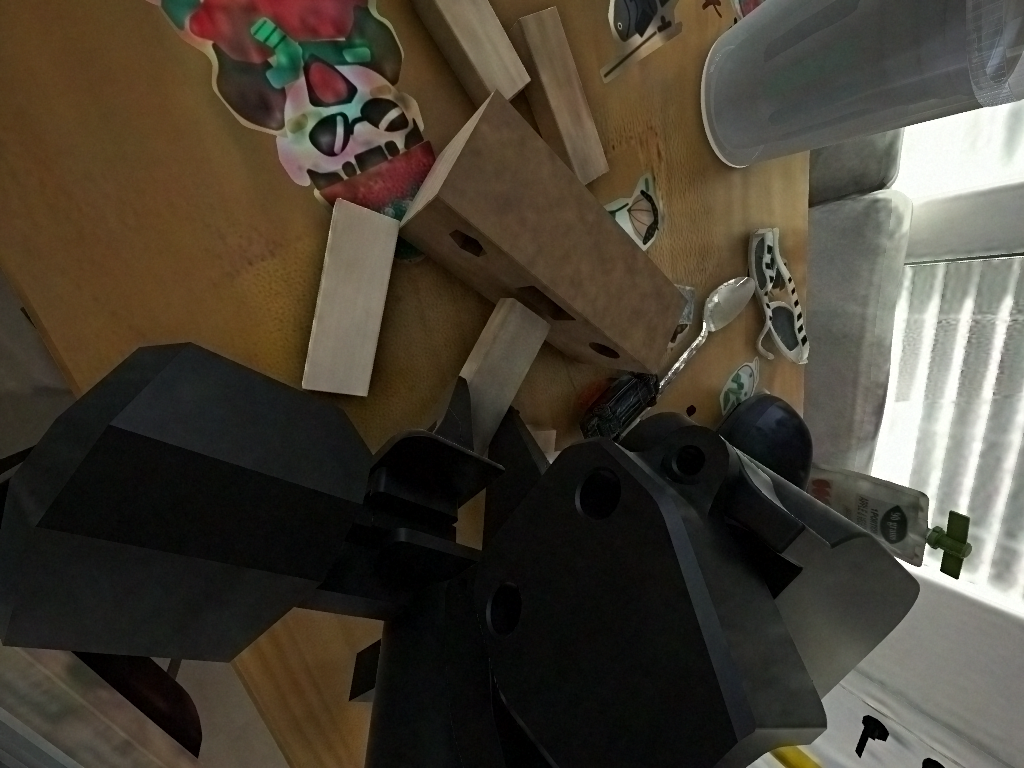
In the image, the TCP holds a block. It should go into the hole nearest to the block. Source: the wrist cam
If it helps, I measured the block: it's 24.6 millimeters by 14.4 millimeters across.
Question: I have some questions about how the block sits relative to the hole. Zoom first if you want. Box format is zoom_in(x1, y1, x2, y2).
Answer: zoom_in(400, 240, 630, 470)
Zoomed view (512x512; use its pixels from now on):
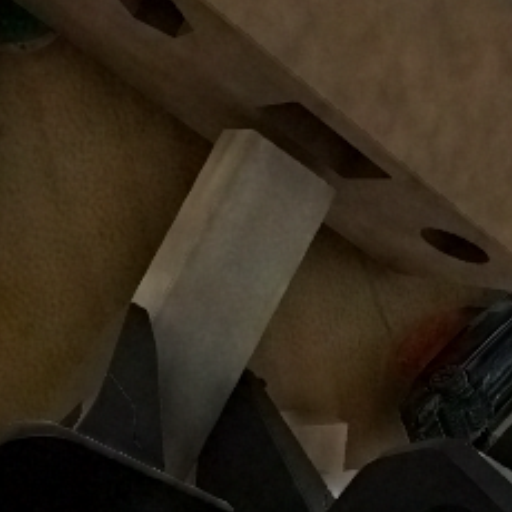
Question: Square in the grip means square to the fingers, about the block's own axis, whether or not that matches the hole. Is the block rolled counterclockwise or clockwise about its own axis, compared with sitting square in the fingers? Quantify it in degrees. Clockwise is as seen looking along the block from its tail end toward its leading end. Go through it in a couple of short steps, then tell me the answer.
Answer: Across its leading end, its midline runs from (236, 128) to (322, 189)
Square in the fingers, that would run from (236, 128) to (321, 189)
So it's rolled about 0°
Answer: 0 degrees
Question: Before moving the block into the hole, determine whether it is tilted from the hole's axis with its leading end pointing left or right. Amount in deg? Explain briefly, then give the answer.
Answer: Leading end at (280, 160)
50 mm back along its center line: (169, 368)
If it were straight, that would be at (173, 370)
The difference has a component of 4.1 px left
At about 4.83 px/mm, that's 4.1 / 4.83 = 0.8 mm
Its tail end leans asin(0.8 / 50) = 1° that way, so its leading end points right
Answer: right, 1 degree
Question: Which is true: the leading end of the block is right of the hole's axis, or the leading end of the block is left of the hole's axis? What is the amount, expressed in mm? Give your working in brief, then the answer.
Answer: Leading end at (280, 160), hole at (322, 143)
Gap along the axis ≈ 3.1 mm
Pushed straight in, it lands at (287, 147)
Its miss has a component of 29.6 px left
Scale that way ≈ 4.87 px/mm
Offset = 29.6 / 4.87 = 6.1 mm
Answer: left, 6.1 mm
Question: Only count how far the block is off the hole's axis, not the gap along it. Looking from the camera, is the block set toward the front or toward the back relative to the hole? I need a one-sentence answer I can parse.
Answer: It is set toward the back.
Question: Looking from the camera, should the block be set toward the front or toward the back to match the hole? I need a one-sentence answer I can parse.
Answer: It should be set toward the front.
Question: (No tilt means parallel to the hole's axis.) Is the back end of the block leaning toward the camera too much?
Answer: No
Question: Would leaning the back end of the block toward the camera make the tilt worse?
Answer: No
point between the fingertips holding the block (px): (170, 349)
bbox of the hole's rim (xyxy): [251, 100, 394, 179]
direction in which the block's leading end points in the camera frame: [0.47, -0.88, 0.05]
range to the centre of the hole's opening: 16.6 cm
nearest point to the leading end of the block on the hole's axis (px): (315, 156)
